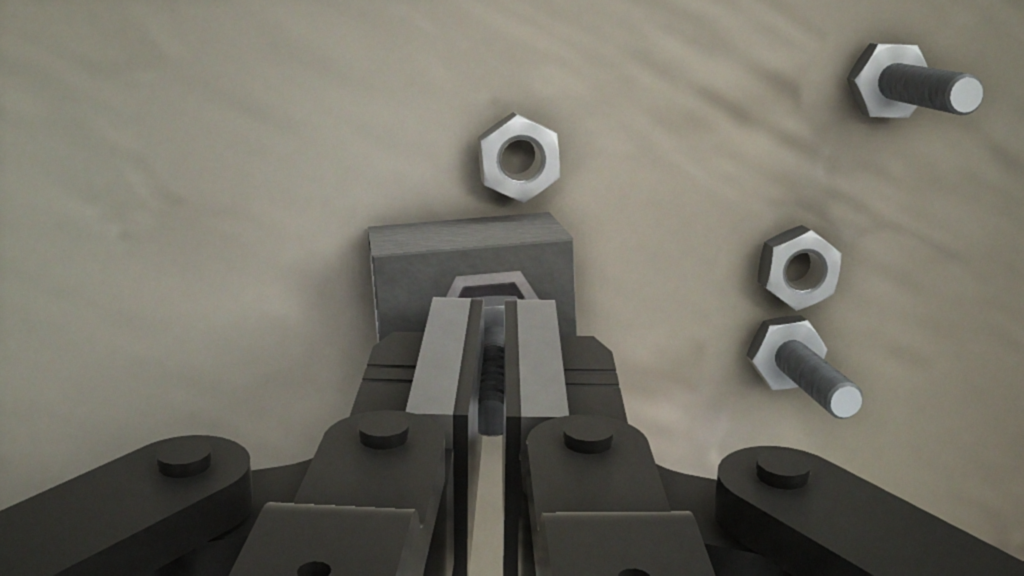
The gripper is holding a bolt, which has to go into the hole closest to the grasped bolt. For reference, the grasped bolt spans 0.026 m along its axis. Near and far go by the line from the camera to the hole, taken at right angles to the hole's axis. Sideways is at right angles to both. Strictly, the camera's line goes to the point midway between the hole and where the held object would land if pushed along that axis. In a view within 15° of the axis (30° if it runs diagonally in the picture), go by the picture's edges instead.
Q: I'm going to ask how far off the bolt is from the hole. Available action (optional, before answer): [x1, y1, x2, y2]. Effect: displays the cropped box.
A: [360, 230, 580, 450]
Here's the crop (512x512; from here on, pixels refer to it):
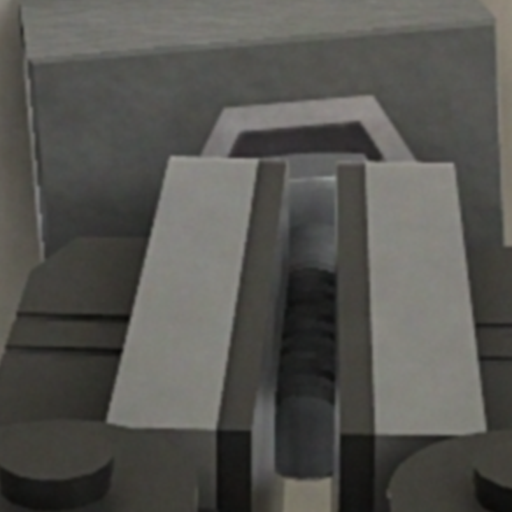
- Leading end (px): (314, 238)
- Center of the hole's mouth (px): (305, 228)
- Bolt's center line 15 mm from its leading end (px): (310, 343)
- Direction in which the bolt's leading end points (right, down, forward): [0.01, -0.37, 0.93]
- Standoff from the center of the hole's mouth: 2.3 mm
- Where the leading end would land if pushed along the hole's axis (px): (310, 228)
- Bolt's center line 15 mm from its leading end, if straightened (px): (349, 314)
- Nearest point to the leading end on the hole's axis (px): (310, 238)
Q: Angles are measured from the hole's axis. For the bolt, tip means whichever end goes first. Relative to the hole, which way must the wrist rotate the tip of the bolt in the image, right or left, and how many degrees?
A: Left, 11 degrees
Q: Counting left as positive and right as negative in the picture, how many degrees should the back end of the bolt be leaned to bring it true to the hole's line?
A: -11°
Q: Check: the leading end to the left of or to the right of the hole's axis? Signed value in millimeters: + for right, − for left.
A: 0.2
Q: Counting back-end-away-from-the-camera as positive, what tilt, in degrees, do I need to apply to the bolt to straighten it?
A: -3 degrees
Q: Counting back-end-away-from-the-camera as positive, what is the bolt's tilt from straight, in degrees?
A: 3 degrees
